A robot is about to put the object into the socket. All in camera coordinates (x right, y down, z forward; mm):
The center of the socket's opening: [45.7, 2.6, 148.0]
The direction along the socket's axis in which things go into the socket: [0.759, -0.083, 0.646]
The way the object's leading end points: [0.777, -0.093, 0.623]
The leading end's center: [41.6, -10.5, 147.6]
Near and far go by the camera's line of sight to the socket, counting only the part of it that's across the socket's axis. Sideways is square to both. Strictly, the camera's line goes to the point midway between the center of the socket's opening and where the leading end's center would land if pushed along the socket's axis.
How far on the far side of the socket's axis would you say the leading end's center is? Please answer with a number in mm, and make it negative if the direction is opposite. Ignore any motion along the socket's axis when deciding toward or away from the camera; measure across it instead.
1.3
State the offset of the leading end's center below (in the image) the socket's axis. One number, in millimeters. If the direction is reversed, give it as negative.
-13.4
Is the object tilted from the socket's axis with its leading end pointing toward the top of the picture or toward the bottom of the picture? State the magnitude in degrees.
0°
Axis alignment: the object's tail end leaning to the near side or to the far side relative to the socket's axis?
far side
